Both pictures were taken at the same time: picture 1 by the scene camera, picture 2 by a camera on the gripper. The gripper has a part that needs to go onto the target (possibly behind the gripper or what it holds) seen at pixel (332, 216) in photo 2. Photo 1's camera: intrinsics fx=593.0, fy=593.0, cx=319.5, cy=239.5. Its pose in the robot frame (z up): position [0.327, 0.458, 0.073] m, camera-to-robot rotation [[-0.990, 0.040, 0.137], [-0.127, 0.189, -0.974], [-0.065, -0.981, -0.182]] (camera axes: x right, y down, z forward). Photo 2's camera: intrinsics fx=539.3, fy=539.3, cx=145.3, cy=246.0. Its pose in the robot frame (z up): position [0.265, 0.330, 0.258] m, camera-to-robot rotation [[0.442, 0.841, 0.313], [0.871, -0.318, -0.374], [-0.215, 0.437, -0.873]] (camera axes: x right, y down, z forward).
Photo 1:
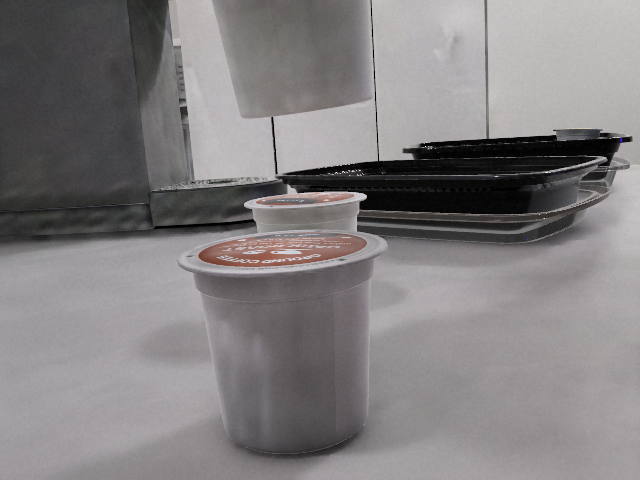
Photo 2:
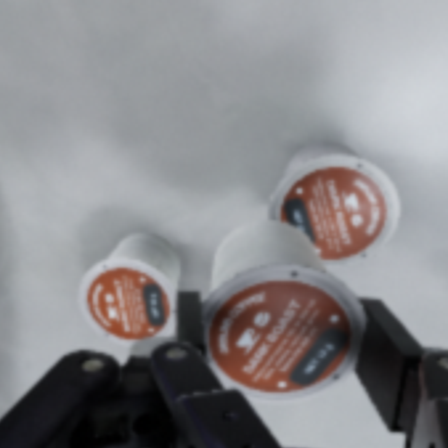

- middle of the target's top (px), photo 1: (282, 243)
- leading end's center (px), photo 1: (307, 108)
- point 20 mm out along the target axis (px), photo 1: (276, 161)
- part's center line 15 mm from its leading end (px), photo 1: (299, 52)
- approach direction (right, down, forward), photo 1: [0.07, 0.98, 0.18]
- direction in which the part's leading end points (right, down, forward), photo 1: [0.14, 0.95, 0.26]
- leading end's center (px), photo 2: (264, 264)
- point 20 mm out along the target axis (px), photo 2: (337, 237)
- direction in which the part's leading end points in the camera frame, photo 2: [0.10, -0.46, 0.88]
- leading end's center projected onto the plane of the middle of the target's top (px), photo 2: (266, 228)
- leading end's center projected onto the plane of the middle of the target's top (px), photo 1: (315, 225)
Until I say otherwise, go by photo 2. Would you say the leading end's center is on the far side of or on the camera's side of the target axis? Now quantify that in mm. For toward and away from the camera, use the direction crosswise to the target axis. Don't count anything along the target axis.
3 mm to the far side
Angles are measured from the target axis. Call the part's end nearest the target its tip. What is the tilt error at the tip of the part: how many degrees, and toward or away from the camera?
2° toward the camera
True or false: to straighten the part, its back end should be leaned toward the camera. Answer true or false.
true
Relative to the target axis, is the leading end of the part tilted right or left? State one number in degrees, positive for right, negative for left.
-6
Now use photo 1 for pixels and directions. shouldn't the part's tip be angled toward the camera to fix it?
yes
